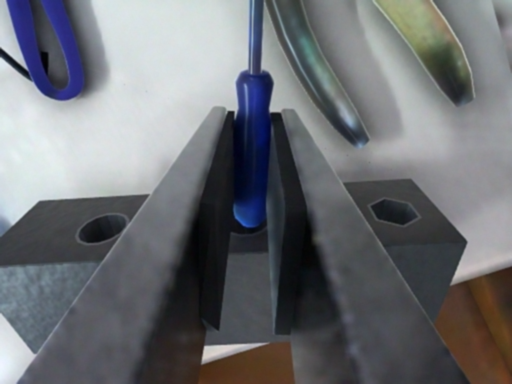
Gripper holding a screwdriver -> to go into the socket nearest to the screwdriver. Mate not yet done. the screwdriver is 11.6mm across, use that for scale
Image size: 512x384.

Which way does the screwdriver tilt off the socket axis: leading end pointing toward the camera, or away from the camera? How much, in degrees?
9 degrees away
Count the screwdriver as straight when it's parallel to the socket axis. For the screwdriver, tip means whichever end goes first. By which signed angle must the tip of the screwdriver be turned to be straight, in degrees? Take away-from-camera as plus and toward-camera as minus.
-9°
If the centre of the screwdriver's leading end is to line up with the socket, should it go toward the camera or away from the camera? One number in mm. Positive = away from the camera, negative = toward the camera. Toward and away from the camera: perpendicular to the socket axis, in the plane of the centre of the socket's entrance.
5.2
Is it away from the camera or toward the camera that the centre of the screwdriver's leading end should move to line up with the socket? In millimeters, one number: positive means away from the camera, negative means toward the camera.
5.2
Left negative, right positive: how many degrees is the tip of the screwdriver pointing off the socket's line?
-5°
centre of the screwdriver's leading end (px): [250, 218]
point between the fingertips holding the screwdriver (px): [252, 156]
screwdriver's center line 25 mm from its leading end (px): [252, 159]
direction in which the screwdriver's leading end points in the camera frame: [-0.03, 0.76, 0.65]
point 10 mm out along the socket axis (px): [244, 197]
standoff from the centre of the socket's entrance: 4.1 mm
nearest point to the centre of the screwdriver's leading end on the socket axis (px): [245, 210]
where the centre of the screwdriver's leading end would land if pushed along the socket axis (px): [251, 228]
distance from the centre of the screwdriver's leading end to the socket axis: 5.3 mm
